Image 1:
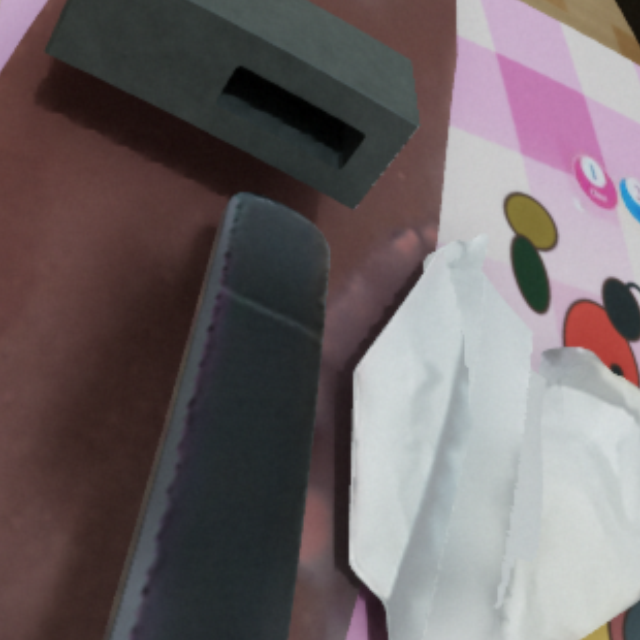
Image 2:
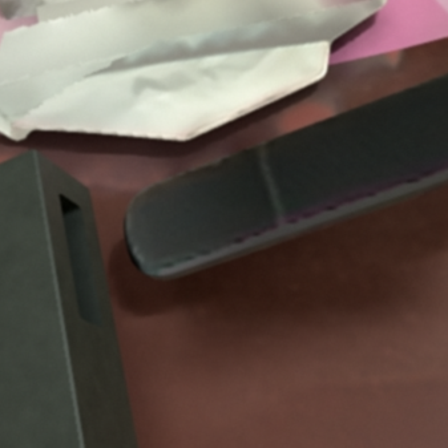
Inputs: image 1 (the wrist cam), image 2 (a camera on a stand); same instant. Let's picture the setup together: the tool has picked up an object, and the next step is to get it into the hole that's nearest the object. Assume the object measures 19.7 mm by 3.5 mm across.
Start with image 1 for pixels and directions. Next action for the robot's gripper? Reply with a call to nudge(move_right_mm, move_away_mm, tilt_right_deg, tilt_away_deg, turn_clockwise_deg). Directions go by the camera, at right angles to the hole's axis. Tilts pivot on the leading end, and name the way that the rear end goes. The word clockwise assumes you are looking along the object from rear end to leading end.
nudge(-0.1, -16.6, 1, 4, 2)
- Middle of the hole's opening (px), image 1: (291, 118)
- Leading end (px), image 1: (280, 211)
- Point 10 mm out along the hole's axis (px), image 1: (287, 148)
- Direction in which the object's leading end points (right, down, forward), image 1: [0.24, -0.65, 0.72]
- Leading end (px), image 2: (128, 242)
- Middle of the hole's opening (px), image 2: (80, 259)
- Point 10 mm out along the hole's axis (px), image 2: (128, 241)
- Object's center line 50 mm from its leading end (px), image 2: (364, 157)
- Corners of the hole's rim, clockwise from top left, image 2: (58, 191), (81, 207), (103, 328), (80, 318)
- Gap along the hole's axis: 4.0 mm
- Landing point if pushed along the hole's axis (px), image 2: (110, 248)
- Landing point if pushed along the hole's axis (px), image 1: (282, 198)
